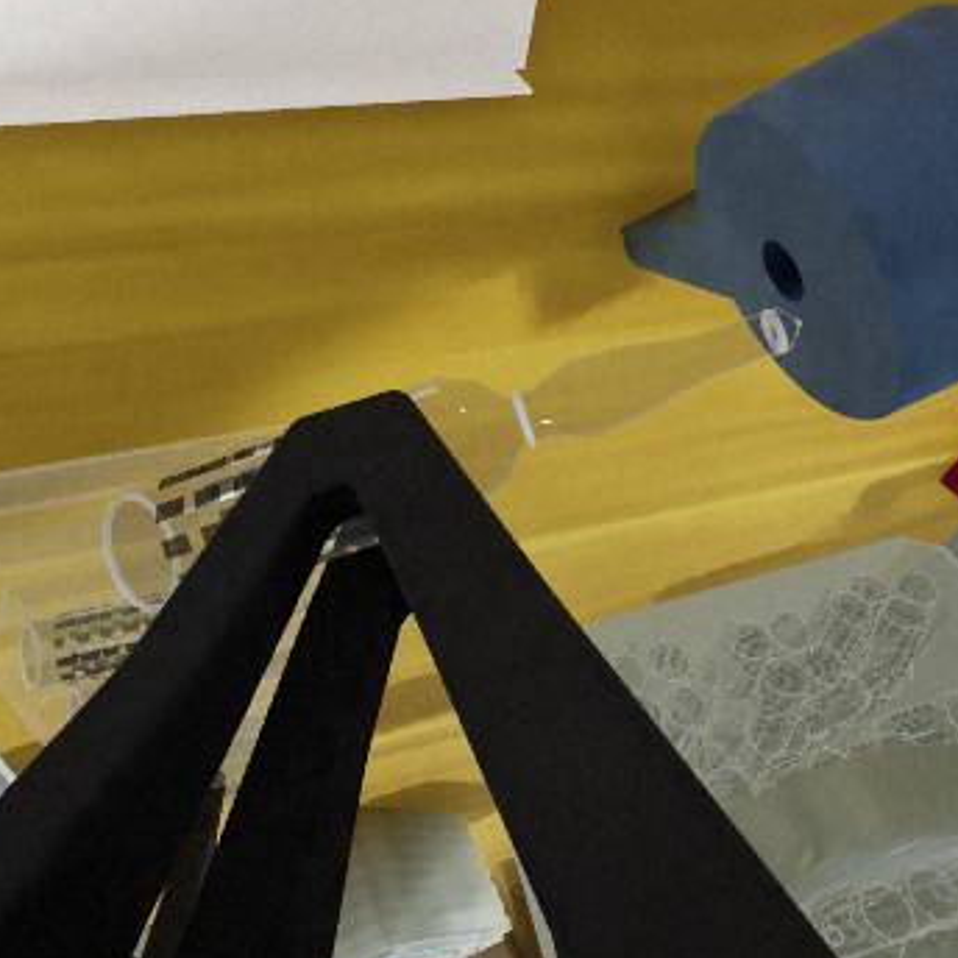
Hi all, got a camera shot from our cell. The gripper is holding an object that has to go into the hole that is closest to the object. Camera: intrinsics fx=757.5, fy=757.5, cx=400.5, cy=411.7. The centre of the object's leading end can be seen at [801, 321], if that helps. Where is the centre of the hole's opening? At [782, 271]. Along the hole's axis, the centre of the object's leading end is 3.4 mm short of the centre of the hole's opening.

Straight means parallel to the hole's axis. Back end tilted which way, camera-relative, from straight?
Away from the camera.
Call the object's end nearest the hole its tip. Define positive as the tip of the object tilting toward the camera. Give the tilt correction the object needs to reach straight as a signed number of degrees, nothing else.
-3.3
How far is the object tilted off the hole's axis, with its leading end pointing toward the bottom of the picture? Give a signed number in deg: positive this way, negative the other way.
7.0
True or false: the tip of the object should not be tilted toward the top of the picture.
False
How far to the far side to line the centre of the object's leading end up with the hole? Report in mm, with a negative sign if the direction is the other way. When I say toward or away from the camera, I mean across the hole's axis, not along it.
6.6
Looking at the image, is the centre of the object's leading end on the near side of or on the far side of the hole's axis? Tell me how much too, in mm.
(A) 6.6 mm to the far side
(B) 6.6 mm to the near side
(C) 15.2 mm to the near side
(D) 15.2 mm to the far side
B
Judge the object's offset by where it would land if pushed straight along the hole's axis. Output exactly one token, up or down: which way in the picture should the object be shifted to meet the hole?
up
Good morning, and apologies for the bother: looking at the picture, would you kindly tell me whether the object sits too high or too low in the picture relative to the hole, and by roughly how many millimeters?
Too low, by 6.1 mm
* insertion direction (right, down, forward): [0.89, -0.45, -0.11]
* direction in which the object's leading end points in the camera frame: [0.93, -0.33, -0.18]
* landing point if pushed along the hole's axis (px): [831, 307]
